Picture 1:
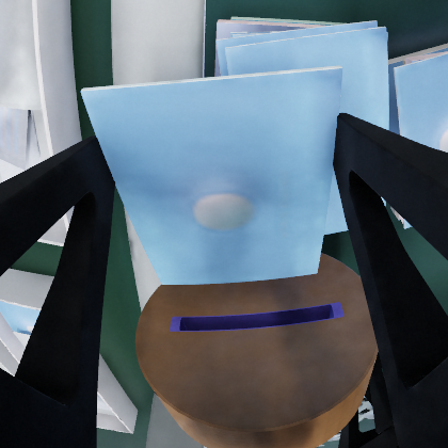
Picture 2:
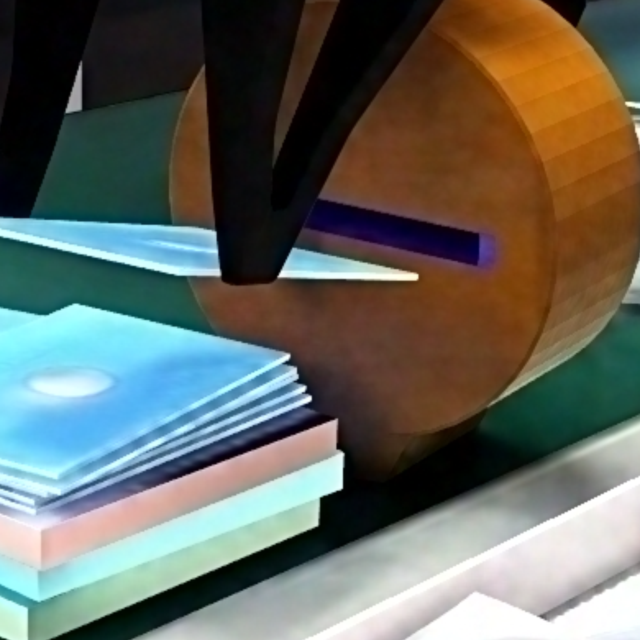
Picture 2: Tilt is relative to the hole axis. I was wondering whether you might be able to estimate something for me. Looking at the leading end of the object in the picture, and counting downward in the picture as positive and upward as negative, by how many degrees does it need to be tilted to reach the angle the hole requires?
-14°
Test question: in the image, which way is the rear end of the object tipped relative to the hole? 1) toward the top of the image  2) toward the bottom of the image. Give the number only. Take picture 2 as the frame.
1
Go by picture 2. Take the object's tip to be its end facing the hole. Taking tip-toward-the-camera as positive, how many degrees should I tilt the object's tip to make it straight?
6 degrees
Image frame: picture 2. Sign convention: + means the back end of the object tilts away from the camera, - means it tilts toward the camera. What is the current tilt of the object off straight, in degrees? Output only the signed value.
-6
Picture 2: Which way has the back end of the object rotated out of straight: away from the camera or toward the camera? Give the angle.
Toward the camera, 6°
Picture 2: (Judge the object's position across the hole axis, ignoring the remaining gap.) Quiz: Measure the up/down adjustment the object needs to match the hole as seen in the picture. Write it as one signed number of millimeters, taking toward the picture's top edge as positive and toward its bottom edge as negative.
+1.8 mm
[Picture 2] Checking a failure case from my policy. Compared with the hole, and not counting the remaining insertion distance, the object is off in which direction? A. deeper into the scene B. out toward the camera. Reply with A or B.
B
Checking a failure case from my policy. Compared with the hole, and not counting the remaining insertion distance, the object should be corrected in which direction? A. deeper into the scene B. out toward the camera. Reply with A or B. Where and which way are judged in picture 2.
A
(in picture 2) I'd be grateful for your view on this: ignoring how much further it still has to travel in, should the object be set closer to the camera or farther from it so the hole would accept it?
farther
